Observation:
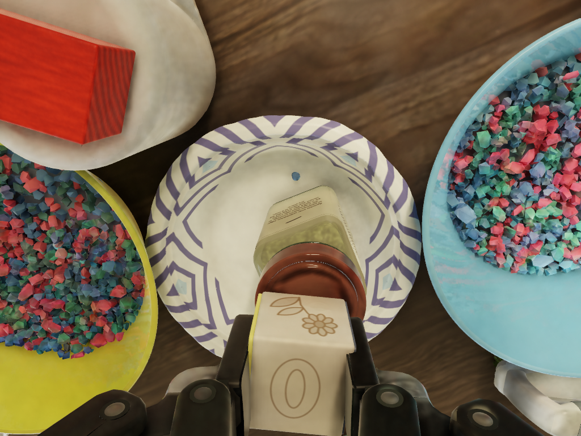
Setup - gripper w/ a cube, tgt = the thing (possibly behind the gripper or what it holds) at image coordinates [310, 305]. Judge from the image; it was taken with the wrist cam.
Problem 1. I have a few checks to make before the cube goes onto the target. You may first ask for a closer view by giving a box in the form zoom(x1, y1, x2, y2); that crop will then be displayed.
zoom(180, 156, 460, 436)
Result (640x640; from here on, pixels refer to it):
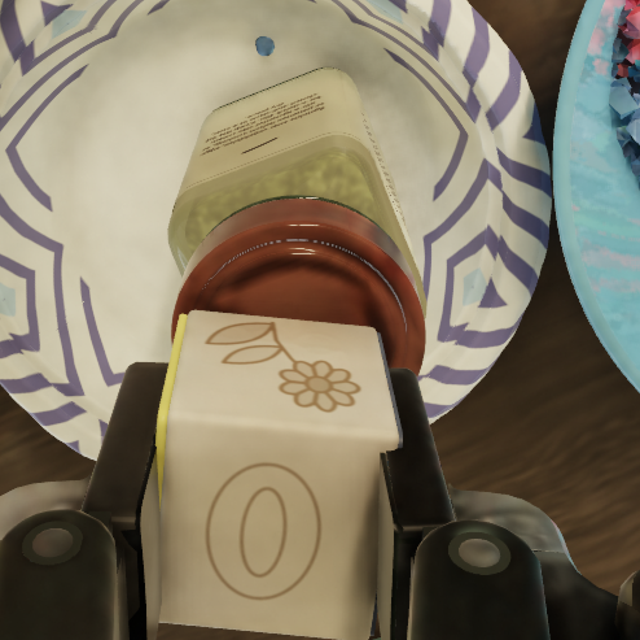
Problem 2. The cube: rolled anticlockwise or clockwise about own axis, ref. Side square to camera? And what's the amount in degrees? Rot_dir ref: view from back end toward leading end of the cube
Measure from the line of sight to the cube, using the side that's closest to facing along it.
Clockwise, 5 degrees
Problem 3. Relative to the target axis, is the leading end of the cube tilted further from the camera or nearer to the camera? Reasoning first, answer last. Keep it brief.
If it were straight, the cube would be seen about 32° from end-on
It's seen about 30° from end-on
Its back end leans 32 - 30 = 2° nearer to the camera, so its leading end points further from the camera
Answer: Further
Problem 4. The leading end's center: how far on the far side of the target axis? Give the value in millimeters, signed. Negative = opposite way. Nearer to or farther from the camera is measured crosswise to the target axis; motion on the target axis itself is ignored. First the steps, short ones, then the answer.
Leading end at (270, 406), target at (297, 341)
Gap along the axis ≈ 20.6 mm
Pushed straight on, it lands at (272, 340)
Its miss has a component of 1.0 px nearer to the camera
Scale that way ≈ 5.26 px/mm
Offset = 1.0 / 5.26 = 0.2 mm
Answer: -0.2
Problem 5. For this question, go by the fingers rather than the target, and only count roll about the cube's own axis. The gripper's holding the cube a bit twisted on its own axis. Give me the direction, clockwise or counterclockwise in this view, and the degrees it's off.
Clockwise, 5°
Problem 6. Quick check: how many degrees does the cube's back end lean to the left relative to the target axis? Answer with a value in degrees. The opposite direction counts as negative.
-1
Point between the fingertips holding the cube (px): (270, 424)
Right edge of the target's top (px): (427, 344)
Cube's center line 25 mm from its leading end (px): (269, 508)
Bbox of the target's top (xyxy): [169, 222, 426, 452]
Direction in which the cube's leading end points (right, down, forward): [0.02, -0.26, 0.97]
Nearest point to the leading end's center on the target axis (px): (298, 408)
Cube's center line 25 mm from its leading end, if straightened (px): (266, 514)
